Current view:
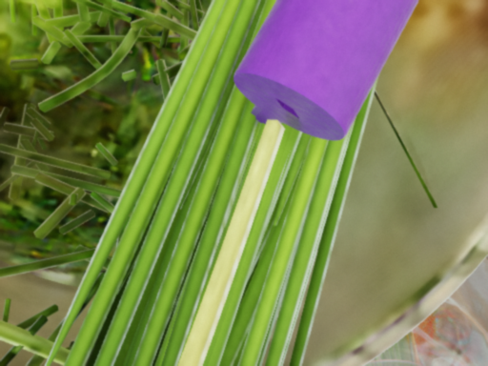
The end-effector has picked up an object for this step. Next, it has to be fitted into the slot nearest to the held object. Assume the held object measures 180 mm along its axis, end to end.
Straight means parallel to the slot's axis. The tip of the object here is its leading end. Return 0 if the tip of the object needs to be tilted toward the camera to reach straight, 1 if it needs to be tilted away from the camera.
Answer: 0
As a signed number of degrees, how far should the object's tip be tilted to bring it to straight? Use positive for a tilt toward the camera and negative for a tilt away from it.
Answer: +2°
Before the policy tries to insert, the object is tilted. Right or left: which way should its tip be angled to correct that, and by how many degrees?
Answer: Right, 8 degrees
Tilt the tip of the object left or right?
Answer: Right
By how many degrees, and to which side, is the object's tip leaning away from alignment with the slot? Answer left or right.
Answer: 8 degrees, left
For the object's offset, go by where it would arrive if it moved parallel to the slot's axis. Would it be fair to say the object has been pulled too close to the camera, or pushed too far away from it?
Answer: pulled
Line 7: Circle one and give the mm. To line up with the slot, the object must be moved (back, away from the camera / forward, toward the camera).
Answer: Back, away from the camera, 9 mm
